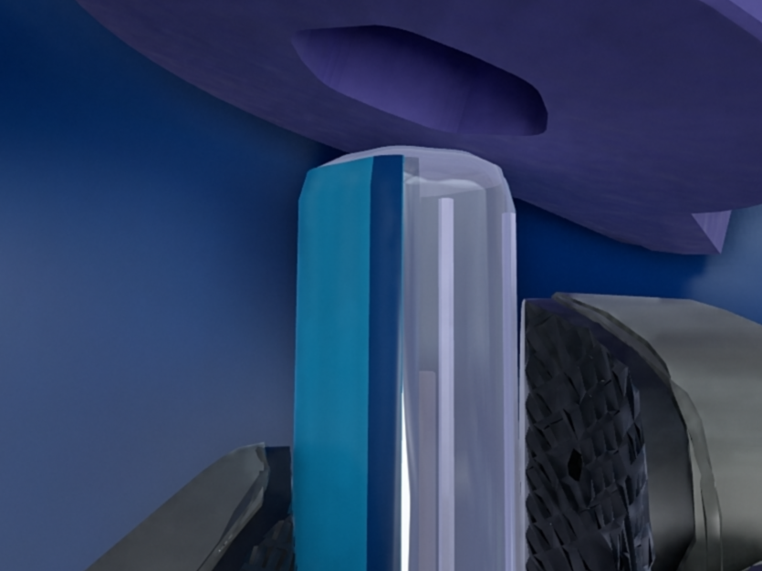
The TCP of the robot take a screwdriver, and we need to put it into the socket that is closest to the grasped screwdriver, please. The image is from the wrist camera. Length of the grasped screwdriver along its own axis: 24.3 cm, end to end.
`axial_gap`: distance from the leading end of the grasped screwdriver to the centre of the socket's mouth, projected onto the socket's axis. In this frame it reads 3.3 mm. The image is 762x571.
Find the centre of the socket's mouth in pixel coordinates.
(420, 85)
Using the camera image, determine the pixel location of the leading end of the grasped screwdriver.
(409, 159)
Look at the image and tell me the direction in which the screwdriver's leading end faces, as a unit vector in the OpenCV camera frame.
[0.01, -0.99, 0.16]
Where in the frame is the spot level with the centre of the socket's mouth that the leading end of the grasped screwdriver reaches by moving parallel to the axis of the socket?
(418, 130)
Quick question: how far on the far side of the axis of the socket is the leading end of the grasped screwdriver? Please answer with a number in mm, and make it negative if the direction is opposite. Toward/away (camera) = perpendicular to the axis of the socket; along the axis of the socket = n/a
15
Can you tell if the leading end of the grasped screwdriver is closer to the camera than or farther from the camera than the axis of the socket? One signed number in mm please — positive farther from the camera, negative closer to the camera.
15
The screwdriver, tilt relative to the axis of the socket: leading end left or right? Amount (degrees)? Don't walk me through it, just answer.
16° left
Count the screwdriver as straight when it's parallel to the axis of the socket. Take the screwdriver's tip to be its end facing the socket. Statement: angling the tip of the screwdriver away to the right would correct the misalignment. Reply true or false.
true
